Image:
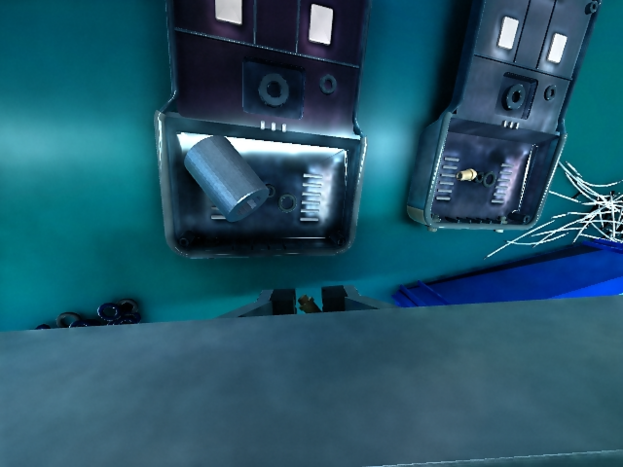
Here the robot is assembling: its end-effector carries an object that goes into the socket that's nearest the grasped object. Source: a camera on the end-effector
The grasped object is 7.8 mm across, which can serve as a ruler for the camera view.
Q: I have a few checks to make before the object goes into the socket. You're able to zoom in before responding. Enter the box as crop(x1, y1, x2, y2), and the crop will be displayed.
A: crop(180, 170, 370, 360)
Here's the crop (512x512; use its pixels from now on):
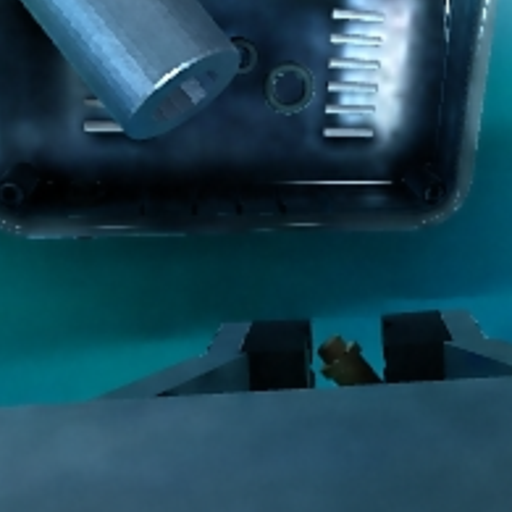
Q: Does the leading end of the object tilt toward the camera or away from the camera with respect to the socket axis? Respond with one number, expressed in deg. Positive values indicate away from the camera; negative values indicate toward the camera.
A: -2
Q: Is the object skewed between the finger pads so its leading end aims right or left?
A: left
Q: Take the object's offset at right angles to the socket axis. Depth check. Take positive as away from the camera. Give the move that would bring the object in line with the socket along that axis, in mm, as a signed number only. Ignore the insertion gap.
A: -10.3
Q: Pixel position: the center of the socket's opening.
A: (186, 96)
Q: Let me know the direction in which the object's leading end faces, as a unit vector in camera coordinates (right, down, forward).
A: [-0.64, -0.77, 0.03]
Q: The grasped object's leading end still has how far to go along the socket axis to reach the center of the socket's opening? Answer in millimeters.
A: 44.8 mm
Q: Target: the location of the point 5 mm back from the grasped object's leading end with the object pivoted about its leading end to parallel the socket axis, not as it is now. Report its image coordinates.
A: (344, 365)
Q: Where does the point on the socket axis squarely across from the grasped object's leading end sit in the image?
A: (363, 319)
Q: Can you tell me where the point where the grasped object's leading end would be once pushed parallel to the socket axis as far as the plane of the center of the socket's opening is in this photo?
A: (163, 136)
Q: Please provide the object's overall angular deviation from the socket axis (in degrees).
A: 3°
